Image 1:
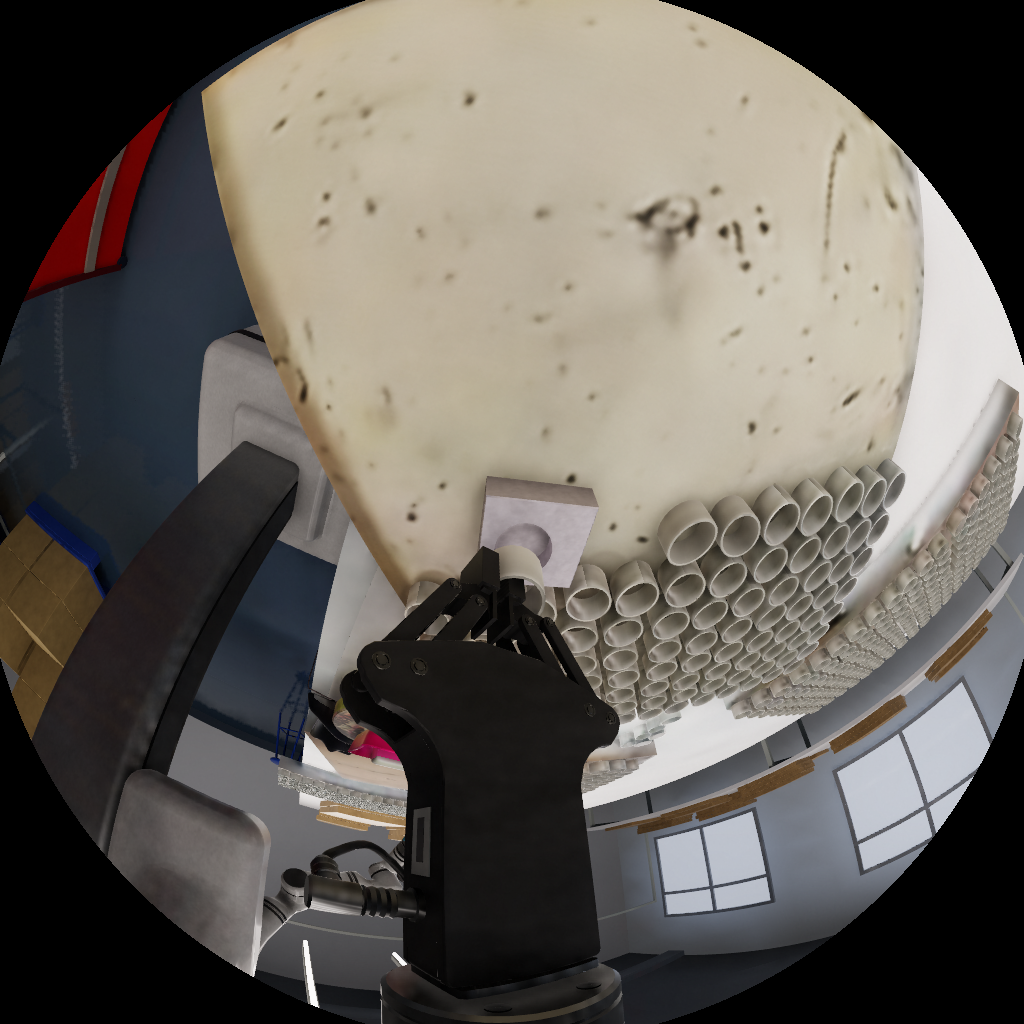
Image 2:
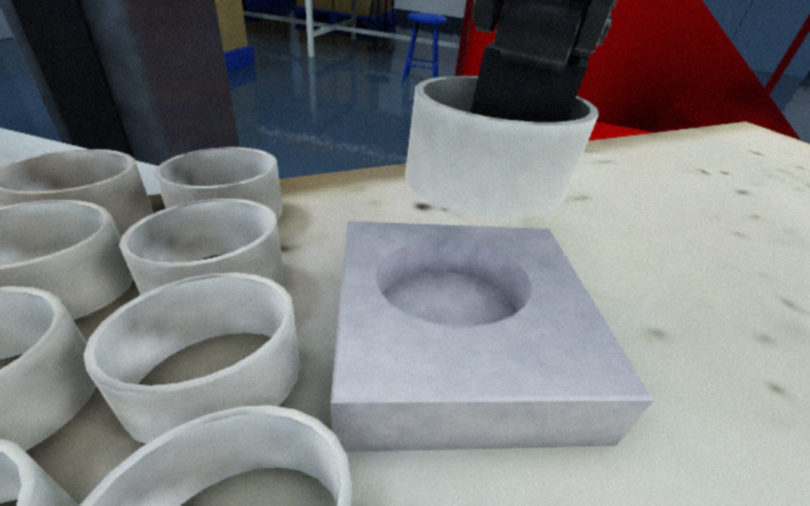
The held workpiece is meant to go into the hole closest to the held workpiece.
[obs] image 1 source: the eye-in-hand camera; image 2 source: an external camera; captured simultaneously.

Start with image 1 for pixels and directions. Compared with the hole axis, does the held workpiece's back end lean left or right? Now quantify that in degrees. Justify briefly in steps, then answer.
Leading end at (510, 573)
10 mm back along its center line: (511, 590)
If it were straight, that would be at (511, 590)
The difference has a component of 0.1 px right
At about 2.33 px/mm, that's 0.1 / 2.33 = 0.0 mm
Its back end leans asin(0.0 / 10) = 0° that way
So: 0°
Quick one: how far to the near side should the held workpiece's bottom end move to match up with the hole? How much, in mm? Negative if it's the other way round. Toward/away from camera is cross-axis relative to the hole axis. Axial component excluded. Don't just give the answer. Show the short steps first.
Image 1: leading end at (510, 573), hole at (523, 551)
Image 2: leading end at (485, 183), hole at (454, 277)
Let g be the gap along the axis, d the offset away from image 1's camera, and s the offset to the right in image 1
s ≈ -6.4 mm
In image 1 it looks 9.7 mm out along the axis: 0.69 g + 0.73 d + 0.02 s = 9.7
In image 2 it looks 21.1 mm out along the axis: 0.77 g - 0.31 d - 0.56 s = 21.1
Solving: g = 20.4 mm, d = -5.8 mm
So: -5.8
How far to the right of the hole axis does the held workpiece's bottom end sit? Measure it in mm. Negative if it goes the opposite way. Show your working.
Leading end at (510, 573), hole at (523, 551)
Gap along the axis ≈ 20.4 mm
Pushed straight in, it lands at (509, 543)
Its miss has a component of 13.0 px left
Scale that way ≈ 2.02 px/mm
Offset = 13.0 / 2.02 = 6.4 mm
So: -6.4
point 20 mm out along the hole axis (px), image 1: (525, 580)
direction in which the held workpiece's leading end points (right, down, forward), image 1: [-0.03, -0.59, 0.81]
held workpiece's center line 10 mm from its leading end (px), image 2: (496, 137)
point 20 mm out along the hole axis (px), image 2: (471, 201)
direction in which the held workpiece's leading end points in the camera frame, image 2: [-0.10, 0.79, 0.61]
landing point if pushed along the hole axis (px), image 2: (467, 258)
